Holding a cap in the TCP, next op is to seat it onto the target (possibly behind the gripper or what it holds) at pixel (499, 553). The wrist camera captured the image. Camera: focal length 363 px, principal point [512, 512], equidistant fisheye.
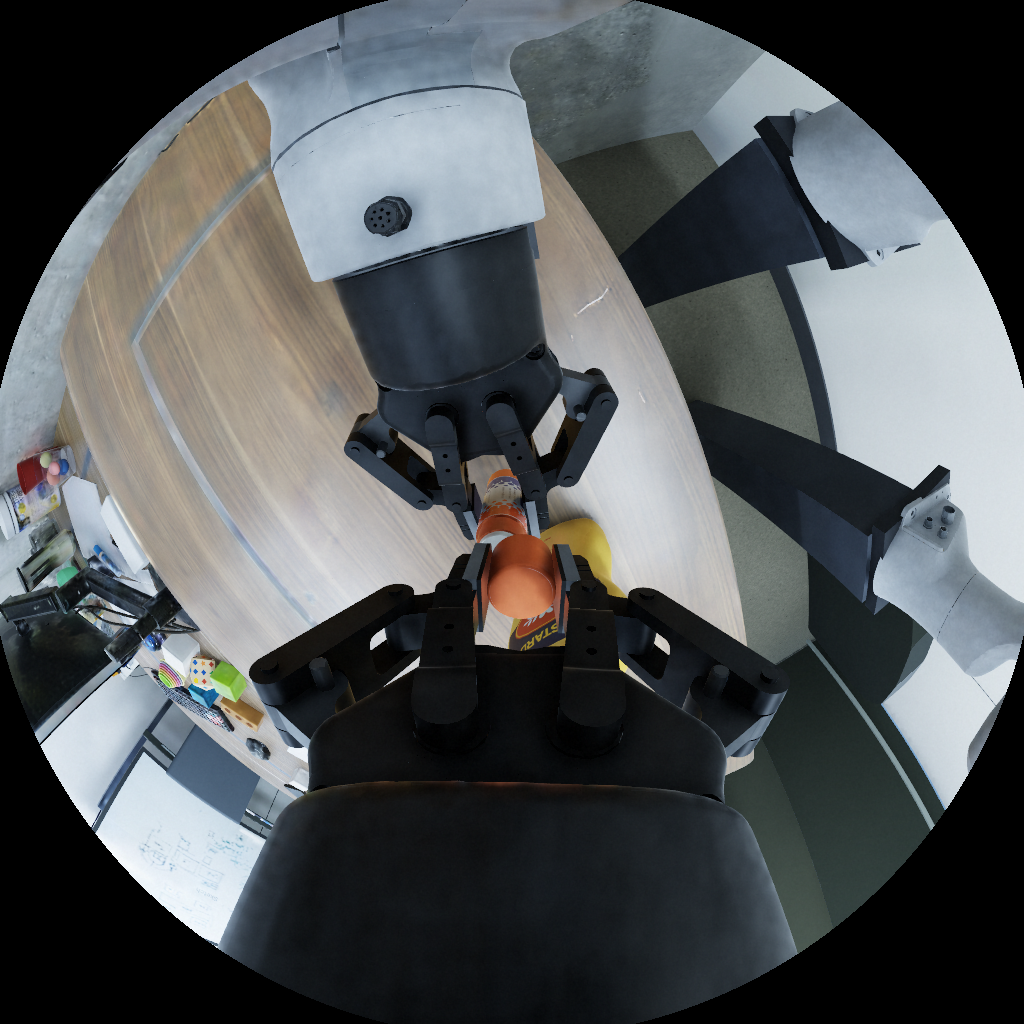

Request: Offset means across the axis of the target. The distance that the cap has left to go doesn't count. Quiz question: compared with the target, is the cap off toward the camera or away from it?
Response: Toward it
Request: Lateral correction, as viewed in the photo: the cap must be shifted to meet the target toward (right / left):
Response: Left
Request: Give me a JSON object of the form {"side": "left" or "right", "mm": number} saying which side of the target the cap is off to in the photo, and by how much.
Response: {"side": "right", "mm": 10}
